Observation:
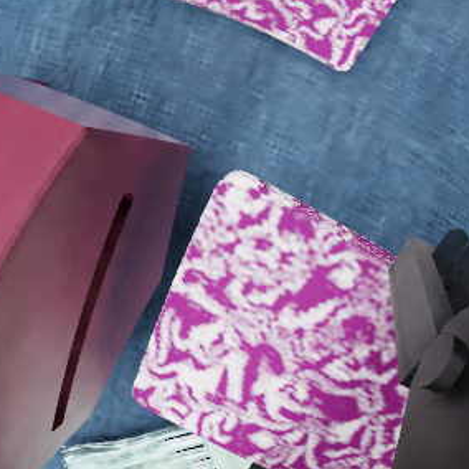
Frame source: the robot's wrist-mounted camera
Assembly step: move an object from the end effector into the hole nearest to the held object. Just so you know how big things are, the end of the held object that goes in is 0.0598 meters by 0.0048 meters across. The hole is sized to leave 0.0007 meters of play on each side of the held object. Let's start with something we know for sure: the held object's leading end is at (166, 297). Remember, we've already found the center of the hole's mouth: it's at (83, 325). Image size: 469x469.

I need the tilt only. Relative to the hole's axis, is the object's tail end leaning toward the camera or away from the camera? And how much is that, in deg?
away, 3 degrees

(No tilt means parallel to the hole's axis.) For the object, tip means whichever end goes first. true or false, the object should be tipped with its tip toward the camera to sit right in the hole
false

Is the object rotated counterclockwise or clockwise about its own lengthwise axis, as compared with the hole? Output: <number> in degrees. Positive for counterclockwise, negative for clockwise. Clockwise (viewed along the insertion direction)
12

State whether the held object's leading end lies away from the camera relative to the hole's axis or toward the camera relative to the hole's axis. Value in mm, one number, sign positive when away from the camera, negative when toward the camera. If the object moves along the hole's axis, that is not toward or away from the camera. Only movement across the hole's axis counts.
-6.3

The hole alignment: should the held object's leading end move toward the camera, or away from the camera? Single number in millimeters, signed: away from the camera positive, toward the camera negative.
6.3

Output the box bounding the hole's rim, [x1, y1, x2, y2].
[51, 193, 132, 431]

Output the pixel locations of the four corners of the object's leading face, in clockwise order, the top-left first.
(216, 175), (224, 171), (136, 386), (128, 398)

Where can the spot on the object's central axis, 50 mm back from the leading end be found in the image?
(381, 411)

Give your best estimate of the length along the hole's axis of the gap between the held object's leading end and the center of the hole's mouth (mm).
15.4 mm

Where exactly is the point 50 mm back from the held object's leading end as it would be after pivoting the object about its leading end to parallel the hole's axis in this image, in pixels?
(385, 411)

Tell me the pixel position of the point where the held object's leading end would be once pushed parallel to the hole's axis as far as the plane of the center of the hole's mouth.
(103, 264)
